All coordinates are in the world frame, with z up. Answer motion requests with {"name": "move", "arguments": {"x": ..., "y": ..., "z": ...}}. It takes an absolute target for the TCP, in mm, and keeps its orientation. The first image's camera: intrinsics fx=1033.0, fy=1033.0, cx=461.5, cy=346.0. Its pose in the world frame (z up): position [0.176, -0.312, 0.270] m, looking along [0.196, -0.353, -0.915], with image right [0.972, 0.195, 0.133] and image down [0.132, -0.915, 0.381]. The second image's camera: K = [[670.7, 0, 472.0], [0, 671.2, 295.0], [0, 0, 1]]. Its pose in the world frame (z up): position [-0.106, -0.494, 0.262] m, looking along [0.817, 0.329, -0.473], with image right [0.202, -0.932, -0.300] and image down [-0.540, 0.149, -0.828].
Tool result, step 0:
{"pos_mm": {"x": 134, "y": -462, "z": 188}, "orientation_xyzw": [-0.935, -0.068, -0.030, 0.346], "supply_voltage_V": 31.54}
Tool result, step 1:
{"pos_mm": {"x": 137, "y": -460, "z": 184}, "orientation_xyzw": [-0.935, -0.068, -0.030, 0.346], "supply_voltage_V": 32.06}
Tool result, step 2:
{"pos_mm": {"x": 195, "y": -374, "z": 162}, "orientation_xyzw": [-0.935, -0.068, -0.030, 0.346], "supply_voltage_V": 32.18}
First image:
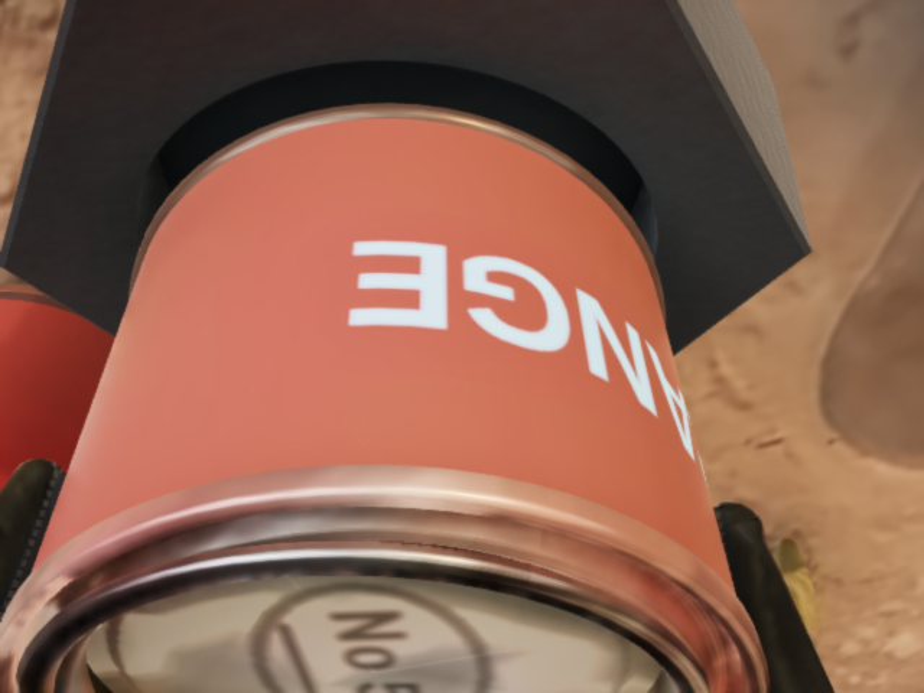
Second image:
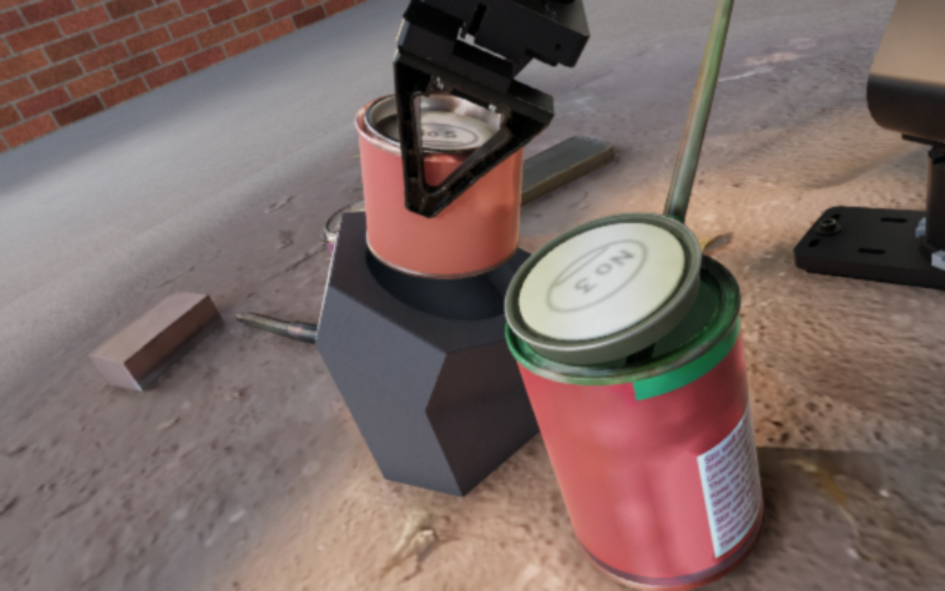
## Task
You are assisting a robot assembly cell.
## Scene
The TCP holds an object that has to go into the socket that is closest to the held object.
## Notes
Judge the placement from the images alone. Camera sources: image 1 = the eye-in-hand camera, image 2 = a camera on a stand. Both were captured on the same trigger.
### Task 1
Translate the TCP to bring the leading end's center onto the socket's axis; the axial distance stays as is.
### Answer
{"name": "move", "arguments": {"x": 195, "y": -379, "z": 159}}

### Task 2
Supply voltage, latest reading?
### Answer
32.18 V
